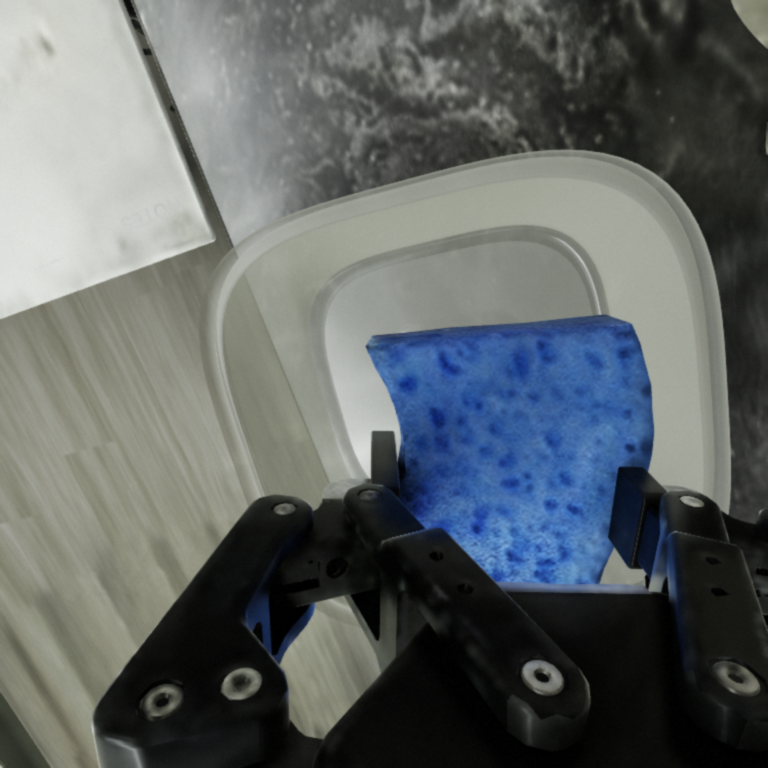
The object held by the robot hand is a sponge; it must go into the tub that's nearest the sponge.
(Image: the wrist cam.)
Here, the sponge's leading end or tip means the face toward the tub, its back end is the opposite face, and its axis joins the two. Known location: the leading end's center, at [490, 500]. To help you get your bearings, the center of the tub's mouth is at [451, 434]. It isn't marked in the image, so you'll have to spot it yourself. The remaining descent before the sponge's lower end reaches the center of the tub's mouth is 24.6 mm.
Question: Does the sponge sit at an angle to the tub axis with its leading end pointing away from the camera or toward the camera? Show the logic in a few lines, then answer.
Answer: Leading end at [490, 500]
20 mm back along its center line: [501, 534]
If it were straight, that would be at [489, 537]
The difference has a component of 4.5 px toward the camera
At about 2.94 px/mm, that's 4.5 / 2.94 = 1.5 mm
Its back end leans asin(1.5 / 20) = 4° that way, so its leading end points away from the camera
Final answer: away
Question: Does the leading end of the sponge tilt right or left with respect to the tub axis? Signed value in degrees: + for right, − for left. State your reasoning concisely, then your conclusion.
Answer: Leading end at [490, 500]
20 mm back along its center line: [501, 534]
If it were straight, that would be at [489, 537]
The difference has a component of 12.3 px right
At about 3.57 px/mm, that's 12.3 / 3.57 = 3.4 mm
Its back end leans asin(3.4 / 20) = 10° that way, so its leading end points left
Final answer: -10
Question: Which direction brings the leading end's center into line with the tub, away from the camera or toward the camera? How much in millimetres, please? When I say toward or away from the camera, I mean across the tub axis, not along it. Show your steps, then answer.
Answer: Leading end at [490, 500], tub at [451, 434]
Gap along the axis ≈ 24.6 mm
Pushed straight in, it lands at [491, 464]
Its miss has a component of 25.4 px away from the camera
Scale that way ≈ 2.47 px/mm
Offset = 25.4 / 2.47 = 10.3 mm
Final answer: toward, 10.3 mm
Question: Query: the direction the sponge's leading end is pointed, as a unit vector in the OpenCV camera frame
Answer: [0.02, -0.27, 0.96]
